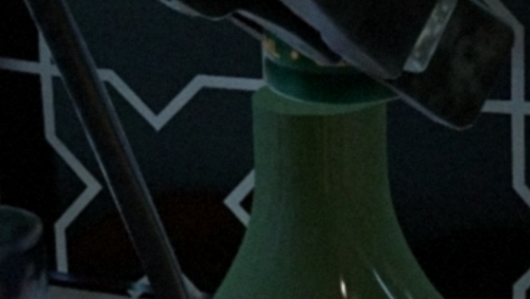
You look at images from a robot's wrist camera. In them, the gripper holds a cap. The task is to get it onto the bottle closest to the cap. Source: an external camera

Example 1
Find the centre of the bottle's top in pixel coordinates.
[318, 95]
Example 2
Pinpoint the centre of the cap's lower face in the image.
[346, 81]
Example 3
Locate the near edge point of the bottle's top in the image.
[318, 115]
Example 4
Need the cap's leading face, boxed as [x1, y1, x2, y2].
[265, 56, 429, 107]
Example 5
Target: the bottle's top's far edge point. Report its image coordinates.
[318, 75]
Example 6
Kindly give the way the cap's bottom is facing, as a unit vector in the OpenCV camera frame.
[0.06, 0.93, 0.37]
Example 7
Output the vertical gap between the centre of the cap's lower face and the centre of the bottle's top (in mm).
2.2 mm
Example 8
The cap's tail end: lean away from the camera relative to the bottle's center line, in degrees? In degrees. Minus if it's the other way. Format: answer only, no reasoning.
-1
